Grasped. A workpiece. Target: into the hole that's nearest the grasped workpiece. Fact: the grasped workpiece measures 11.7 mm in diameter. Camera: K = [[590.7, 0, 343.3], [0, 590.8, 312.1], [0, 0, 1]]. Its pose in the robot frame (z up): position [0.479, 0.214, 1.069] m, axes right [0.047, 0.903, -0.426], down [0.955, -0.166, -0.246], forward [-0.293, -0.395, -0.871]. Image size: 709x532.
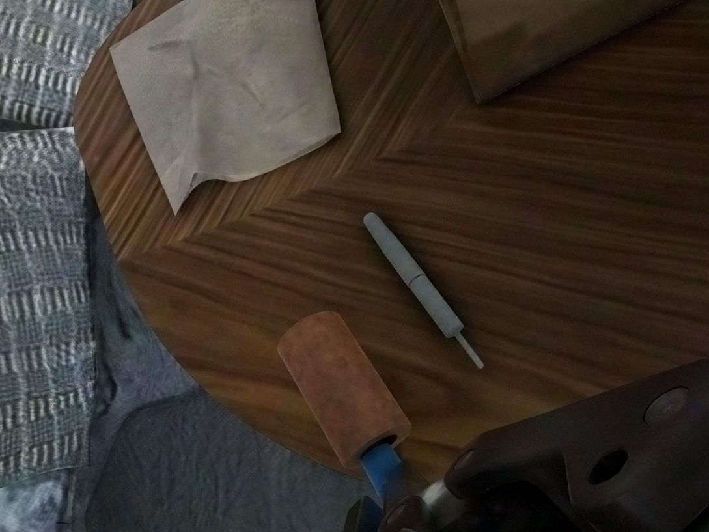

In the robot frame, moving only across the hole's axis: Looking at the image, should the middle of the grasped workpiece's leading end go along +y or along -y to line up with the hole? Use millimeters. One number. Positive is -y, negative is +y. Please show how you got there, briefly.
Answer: Move right ≈ 1.8 mm, along [-0.48, 0.83, -0.30]
Move to the far side ≈ 0.0 mm, along [0.15, -0.26, -0.95]
y: 1.8 × 0.83 + 0.0 × -0.26 = 1.5 mm
Answer: -1.5
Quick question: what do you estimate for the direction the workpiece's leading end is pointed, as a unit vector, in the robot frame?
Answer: [-0.84, -0.52, -0.11]
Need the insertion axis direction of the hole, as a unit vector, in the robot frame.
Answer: [-0.87, -0.50, 0.00]
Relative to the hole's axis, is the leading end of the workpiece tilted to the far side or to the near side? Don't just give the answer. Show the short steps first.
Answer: If it were straight, the workpiece would be seen about 76° from end-on
It's seen about 70° from end-on
Its tail end leans 76 - 70 = 6° to the near side, so its leading end points to the far side
Answer: far side
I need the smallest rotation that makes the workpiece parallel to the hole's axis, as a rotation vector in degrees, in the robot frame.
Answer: [-3, 5, -2]
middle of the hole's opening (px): [378, 447]
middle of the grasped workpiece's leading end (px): [375, 453]
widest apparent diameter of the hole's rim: 45 px
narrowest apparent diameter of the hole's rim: 11 px
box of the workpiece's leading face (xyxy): [360, 443, 390, 464]
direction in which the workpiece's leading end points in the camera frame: [-0.47, -0.69, 0.55]
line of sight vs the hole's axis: 76 deg
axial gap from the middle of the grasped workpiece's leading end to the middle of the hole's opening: 1.2 mm
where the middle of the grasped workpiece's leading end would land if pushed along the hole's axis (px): [373, 450]
